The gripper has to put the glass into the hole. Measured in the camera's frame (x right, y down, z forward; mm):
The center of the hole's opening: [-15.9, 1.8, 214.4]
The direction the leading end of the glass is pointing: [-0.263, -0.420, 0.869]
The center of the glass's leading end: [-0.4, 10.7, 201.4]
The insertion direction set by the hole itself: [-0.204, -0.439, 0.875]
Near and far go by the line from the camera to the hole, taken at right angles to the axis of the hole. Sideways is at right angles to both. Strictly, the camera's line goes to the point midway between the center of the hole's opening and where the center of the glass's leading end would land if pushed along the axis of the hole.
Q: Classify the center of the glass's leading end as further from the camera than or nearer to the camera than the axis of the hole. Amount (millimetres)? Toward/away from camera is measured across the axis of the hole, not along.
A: 5 mm further
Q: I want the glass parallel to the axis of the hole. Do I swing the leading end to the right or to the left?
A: Right
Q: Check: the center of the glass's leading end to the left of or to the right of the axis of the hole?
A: Right
